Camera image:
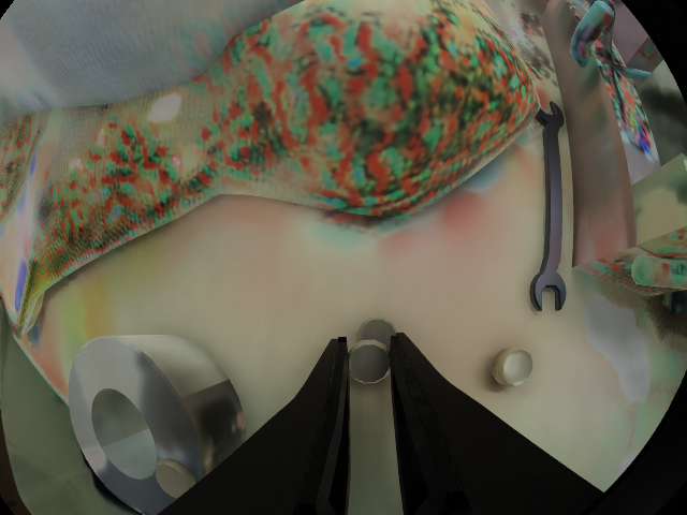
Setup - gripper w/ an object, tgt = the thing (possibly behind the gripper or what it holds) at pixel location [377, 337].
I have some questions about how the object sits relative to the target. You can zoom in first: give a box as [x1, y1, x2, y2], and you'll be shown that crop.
[300, 300, 420, 420]
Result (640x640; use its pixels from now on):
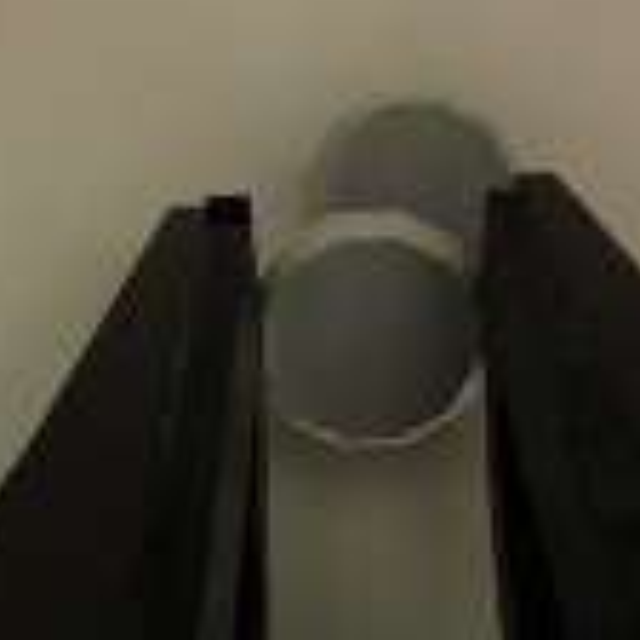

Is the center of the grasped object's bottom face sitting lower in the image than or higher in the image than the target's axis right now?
lower

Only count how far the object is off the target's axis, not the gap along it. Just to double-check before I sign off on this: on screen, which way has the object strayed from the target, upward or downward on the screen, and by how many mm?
Downward, 7.9 mm

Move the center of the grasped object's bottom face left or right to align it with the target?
right

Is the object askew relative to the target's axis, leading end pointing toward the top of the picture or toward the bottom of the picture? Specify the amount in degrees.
8 degrees up

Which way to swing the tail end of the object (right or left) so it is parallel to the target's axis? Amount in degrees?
1 degree left

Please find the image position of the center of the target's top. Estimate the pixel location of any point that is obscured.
[416, 200]

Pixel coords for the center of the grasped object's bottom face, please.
[369, 321]

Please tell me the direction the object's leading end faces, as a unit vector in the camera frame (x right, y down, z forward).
[0.06, 0.07, 1.00]
